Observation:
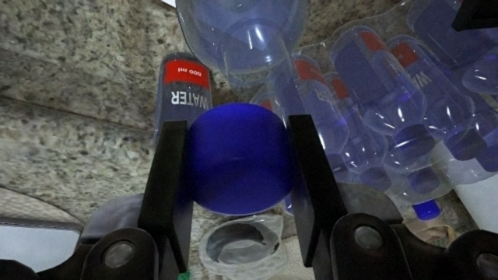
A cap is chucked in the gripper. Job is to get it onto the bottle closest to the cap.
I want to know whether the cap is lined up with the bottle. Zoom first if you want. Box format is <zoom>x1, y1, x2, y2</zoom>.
<zoom>100, 0, 370, 270</zoom>
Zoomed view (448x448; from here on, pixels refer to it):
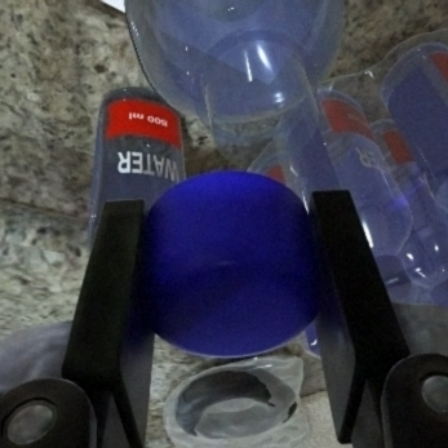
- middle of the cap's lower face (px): (228, 231)
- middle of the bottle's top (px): (264, 126)
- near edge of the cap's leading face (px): (211, 170)
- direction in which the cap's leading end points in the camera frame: [-0.07, -0.74, 0.67]
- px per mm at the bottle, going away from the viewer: 3.4
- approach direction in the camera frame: [-0.14, -0.76, 0.63]
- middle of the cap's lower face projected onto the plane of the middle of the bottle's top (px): (212, 130)

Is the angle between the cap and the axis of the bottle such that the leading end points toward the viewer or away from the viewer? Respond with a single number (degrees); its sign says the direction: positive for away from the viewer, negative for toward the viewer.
3

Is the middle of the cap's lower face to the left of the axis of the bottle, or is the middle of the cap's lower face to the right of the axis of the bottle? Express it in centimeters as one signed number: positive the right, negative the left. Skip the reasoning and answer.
-1.2

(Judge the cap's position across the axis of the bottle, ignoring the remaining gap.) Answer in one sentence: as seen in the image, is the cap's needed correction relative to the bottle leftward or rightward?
Its needed correction is rightward.

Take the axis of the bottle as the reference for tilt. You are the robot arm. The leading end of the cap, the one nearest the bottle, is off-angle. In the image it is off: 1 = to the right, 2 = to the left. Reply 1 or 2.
1

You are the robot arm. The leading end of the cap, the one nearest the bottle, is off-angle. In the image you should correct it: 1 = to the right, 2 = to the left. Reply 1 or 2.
2

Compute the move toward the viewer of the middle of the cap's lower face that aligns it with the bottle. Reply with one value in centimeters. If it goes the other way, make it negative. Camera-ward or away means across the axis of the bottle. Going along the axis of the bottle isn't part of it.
-0.2

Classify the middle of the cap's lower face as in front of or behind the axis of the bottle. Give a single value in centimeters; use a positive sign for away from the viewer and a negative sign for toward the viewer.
-0.2
